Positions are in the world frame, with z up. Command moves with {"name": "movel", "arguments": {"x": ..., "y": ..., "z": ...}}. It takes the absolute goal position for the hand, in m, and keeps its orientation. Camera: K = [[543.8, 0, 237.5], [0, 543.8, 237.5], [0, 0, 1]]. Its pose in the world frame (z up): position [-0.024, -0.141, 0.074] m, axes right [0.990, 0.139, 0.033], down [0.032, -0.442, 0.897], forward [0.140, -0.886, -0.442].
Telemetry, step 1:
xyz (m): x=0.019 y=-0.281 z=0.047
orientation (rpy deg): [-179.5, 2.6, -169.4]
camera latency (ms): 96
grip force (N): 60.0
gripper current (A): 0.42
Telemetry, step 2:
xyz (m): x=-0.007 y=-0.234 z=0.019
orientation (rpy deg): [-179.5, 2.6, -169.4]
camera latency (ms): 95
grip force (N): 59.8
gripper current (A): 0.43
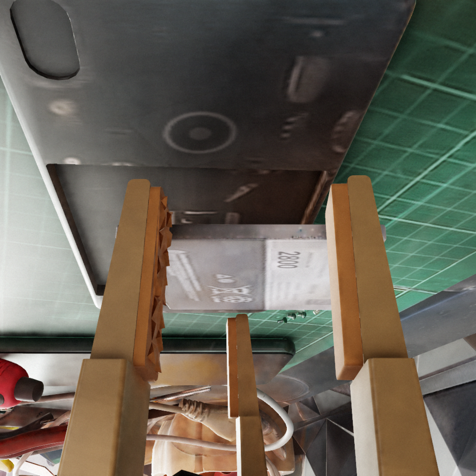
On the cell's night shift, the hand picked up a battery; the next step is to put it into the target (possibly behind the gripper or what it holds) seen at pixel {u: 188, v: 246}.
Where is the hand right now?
x=-0.007 y=-0.234 z=0.019
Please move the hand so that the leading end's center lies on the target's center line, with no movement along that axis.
{"name": "movel", "arguments": {"x": -0.025, "y": -0.233, "z": 0.019}}
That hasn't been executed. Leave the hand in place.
{"name": "movel", "arguments": {"x": -0.007, "y": -0.234, "z": 0.019}}
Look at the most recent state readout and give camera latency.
95 ms
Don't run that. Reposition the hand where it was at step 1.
{"name": "movel", "arguments": {"x": 0.019, "y": -0.281, "z": 0.047}}
